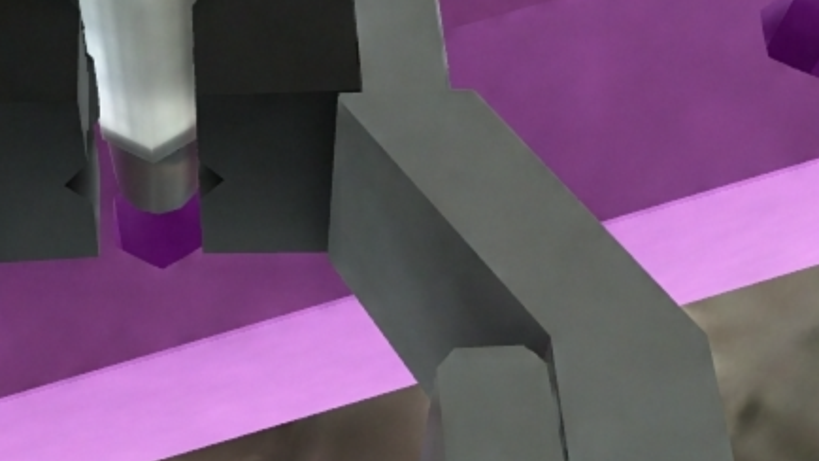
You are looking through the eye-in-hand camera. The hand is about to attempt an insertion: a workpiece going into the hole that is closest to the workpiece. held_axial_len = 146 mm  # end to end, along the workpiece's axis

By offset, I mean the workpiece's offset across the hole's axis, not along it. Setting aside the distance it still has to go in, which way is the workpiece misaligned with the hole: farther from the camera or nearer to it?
Nearer
